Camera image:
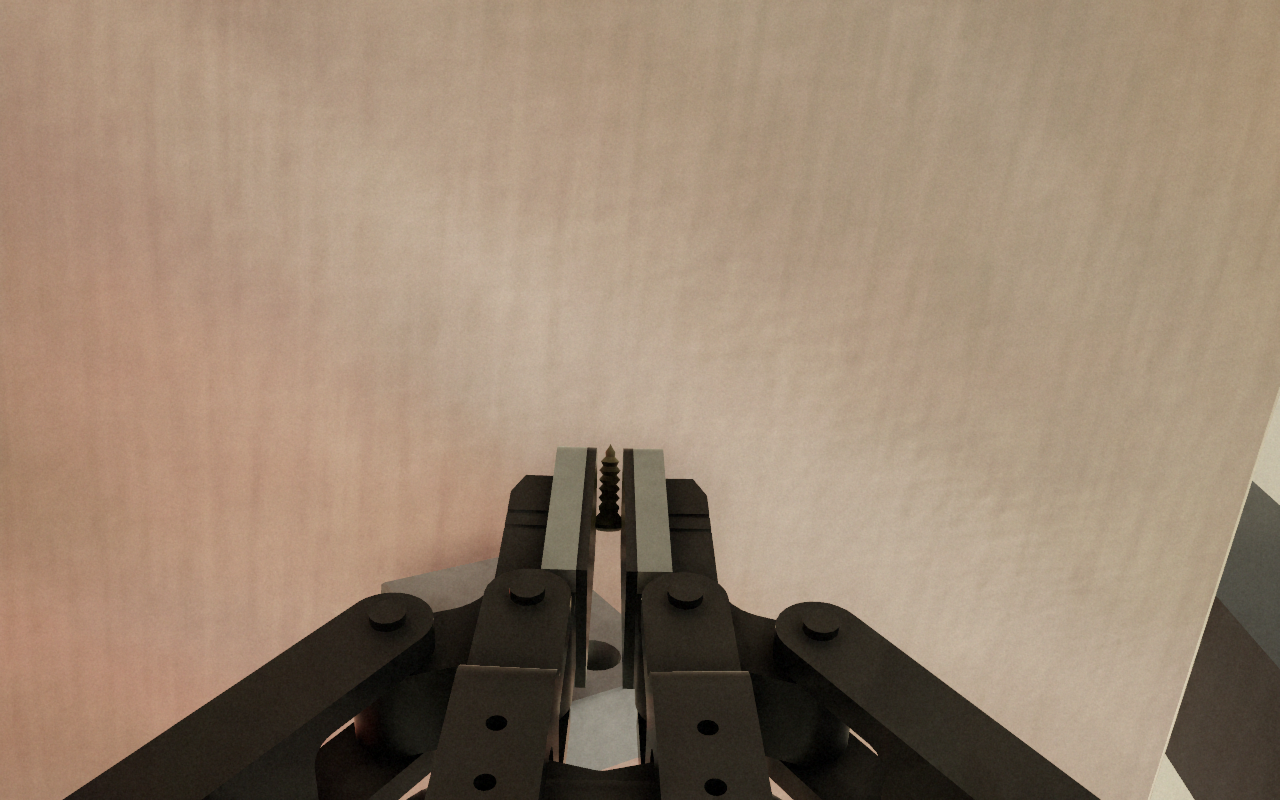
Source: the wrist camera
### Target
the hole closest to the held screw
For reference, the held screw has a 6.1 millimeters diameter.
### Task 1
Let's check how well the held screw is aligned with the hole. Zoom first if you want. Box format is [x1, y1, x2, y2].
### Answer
[450, 370, 780, 700]
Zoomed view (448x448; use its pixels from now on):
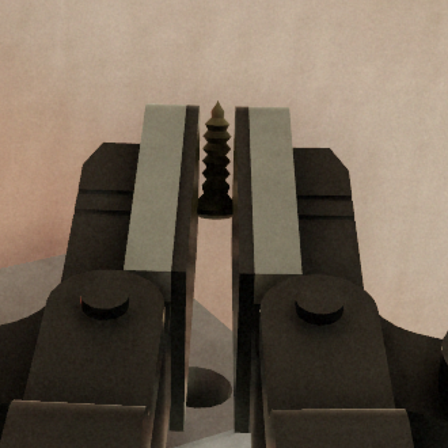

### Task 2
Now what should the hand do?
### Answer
Tilt the held screw's back end 4° right and 15° closer to the camera, pivoting on its leading end. Shift the held screw 0.0020 m closer to the camera. Then guide it straight in.

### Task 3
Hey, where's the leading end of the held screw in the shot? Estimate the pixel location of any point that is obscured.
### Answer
(214, 216)

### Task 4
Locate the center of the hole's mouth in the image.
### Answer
(195, 387)

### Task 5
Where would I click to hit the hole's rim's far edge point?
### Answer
(197, 366)

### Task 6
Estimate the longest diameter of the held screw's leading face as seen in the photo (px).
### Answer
49 px

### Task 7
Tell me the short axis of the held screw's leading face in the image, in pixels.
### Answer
10 px

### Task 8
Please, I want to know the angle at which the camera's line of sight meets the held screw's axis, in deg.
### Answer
78°

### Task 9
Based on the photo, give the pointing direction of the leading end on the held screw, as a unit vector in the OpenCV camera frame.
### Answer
[-0.03, 0.99, 0.10]

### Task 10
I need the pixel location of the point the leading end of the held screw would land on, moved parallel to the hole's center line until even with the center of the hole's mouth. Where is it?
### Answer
(197, 378)

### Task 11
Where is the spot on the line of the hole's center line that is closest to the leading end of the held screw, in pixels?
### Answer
(212, 223)
